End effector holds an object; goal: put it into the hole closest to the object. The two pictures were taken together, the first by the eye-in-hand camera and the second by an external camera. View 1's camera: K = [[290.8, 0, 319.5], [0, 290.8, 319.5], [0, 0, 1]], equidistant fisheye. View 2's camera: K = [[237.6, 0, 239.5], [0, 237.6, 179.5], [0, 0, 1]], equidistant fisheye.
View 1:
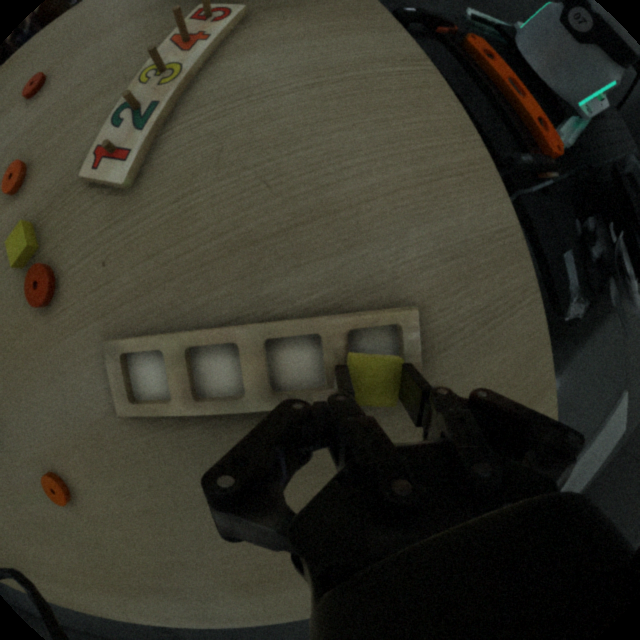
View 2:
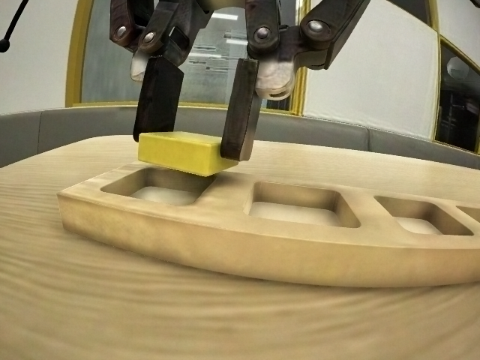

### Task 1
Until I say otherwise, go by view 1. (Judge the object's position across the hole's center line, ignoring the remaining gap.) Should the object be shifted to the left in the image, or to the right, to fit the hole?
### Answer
It should be shifted to the right.

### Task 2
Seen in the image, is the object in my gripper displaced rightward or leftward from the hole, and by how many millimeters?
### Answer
Leftward, 5.4 mm

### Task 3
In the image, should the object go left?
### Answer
No

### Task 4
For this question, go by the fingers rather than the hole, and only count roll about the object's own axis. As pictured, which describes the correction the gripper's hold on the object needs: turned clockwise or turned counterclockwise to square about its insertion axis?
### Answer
It needs to be turned counterclockwise.

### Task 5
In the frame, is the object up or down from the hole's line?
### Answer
It's down from the line in the frame.

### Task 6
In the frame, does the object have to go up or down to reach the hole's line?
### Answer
It has to go up in the frame.

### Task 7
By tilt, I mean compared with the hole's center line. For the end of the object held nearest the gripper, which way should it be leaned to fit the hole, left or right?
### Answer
right

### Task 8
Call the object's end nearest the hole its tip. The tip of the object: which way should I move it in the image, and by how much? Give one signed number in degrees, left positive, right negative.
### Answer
3°

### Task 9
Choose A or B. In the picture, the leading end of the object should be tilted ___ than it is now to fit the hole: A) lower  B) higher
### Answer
A

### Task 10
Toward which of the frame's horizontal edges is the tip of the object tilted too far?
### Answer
Toward the top edge

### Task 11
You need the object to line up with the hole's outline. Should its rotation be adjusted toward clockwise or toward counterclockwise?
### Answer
It should be adjusted toward counterclockwise.

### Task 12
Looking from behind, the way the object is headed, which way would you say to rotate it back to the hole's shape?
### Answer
Counterclockwise.
